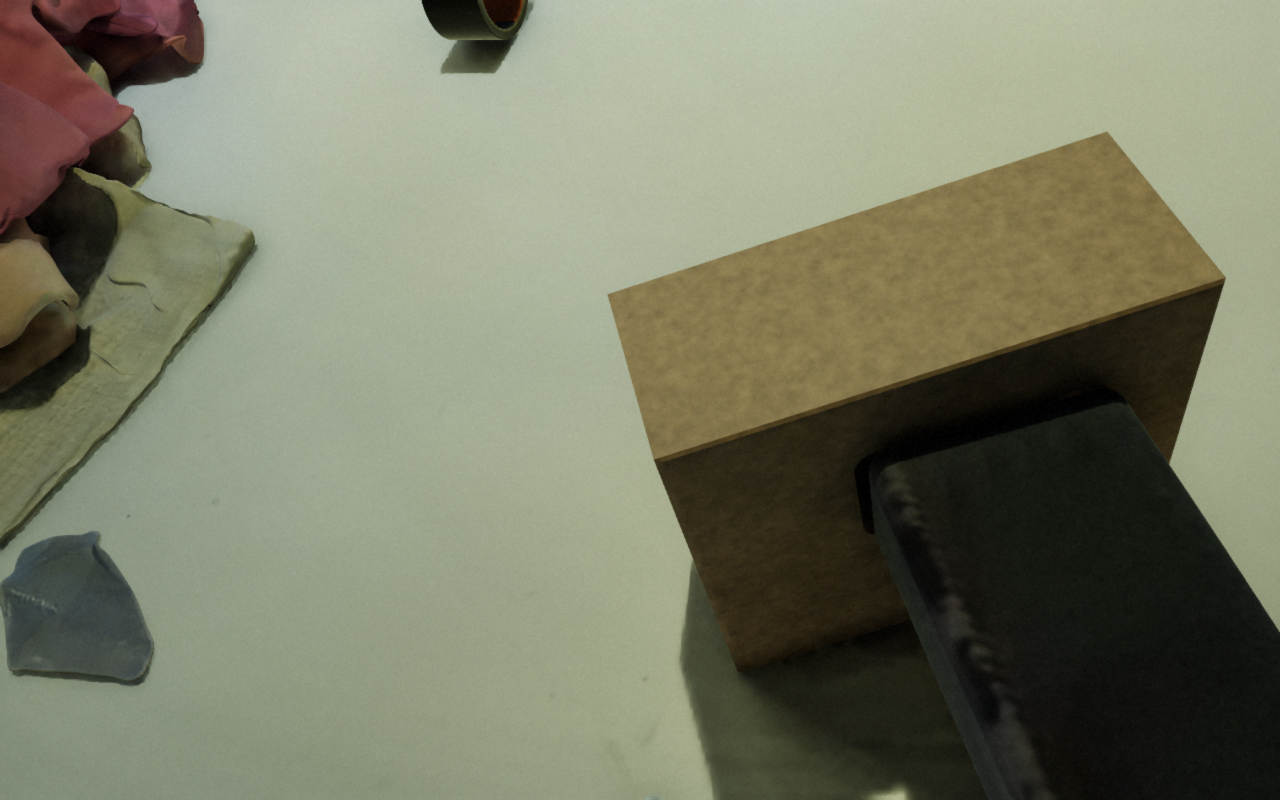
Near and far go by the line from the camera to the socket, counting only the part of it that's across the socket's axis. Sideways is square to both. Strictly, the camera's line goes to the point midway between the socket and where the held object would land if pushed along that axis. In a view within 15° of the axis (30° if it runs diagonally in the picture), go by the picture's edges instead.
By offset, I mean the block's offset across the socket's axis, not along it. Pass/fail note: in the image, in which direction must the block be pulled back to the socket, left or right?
Left

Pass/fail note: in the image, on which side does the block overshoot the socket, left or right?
Right

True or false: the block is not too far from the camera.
True

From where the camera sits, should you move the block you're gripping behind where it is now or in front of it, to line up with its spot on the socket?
Behind

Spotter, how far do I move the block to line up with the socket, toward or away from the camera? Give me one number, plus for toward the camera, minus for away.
-3 mm
